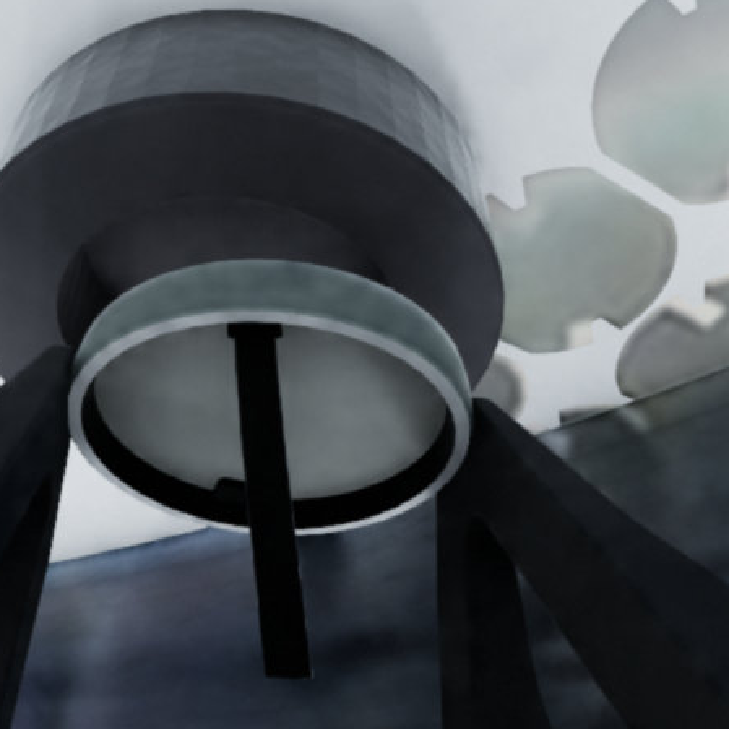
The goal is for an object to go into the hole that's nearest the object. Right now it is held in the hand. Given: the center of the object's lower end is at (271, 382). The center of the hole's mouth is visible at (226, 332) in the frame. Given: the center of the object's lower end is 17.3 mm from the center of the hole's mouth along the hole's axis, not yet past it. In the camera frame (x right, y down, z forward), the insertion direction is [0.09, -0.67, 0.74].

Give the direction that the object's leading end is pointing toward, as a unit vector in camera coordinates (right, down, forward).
[0.11, -0.71, 0.70]

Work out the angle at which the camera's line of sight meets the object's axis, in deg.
54°

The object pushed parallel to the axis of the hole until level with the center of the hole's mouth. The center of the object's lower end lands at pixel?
(277, 284)

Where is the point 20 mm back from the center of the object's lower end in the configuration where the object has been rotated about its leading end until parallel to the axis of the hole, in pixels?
(262, 522)

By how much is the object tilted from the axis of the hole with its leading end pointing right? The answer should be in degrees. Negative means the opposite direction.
1

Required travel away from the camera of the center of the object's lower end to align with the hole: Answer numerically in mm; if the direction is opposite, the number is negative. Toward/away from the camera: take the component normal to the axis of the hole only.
10.4

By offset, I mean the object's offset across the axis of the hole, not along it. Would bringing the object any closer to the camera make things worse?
Yes

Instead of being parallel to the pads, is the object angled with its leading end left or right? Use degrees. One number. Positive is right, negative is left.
2

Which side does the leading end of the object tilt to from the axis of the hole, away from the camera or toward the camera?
Toward

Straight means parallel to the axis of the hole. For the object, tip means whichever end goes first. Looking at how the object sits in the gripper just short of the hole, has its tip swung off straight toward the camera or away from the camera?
Its tip has swung 3° toward the camera.

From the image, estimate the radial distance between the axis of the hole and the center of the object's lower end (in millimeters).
12.3 mm
